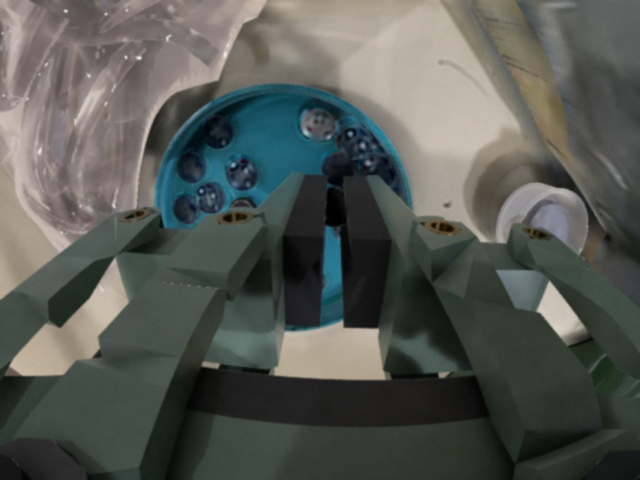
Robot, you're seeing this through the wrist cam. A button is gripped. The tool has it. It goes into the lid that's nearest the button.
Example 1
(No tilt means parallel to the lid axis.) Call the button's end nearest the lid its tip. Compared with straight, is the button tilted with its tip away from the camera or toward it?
It's tilted with its tip away from the camera.

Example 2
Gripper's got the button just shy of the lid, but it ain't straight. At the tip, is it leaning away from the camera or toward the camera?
Away

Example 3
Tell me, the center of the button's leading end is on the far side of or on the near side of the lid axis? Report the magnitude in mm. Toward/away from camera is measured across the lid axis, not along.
near side, 14.0 mm

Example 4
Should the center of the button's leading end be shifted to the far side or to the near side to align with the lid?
far side
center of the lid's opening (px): (275, 226)
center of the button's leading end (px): (334, 206)
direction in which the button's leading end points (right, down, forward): [0.03, -0.24, 0.97]
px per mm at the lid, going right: 2.7
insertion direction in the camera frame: [0.03, -0.41, 0.91]
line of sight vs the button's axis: 7.7 degrees
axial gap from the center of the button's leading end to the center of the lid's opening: 3.9 mm
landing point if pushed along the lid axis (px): (333, 203)
